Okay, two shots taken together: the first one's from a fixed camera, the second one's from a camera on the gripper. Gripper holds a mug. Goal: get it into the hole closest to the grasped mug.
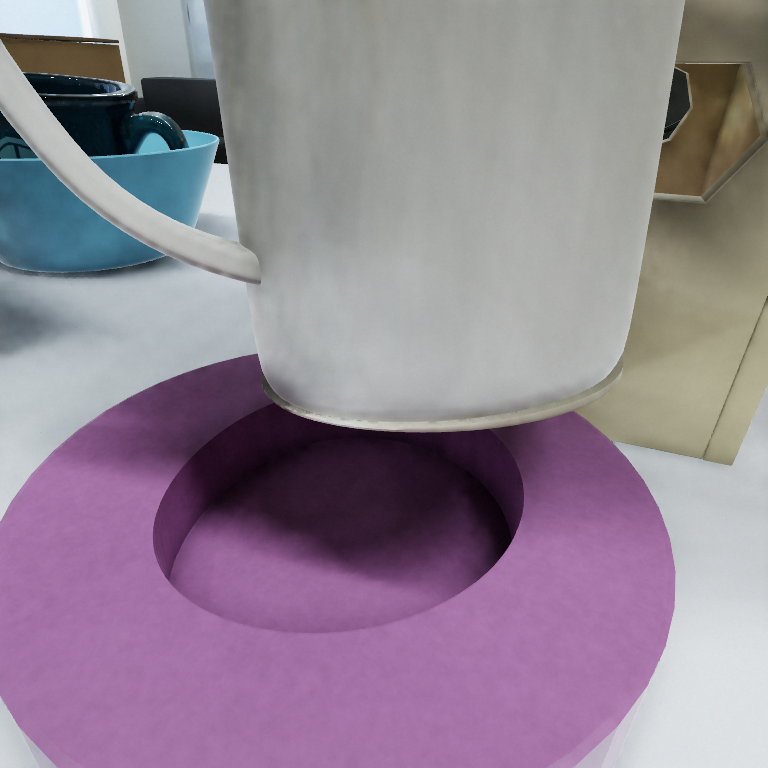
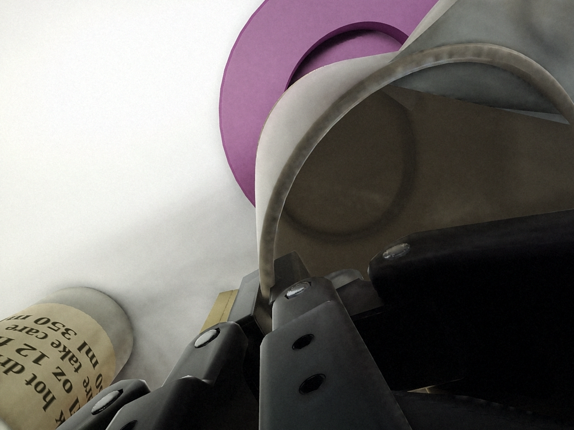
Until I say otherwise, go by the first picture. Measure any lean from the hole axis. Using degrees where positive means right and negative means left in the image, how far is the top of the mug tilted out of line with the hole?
-3.1°
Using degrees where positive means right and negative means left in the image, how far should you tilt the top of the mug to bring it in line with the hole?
3.1°
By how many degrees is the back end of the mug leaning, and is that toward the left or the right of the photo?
3.1°, toward the left.
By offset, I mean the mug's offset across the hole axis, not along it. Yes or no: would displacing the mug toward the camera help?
Yes
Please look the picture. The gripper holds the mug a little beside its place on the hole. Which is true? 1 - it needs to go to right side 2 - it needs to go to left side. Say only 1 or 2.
2
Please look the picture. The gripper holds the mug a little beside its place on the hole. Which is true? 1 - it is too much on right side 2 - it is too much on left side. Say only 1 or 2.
1
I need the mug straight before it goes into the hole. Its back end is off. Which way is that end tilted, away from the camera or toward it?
Away from the camera.
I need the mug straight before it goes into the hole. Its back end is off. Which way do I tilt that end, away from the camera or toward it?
Toward the camera.
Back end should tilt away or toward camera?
toward
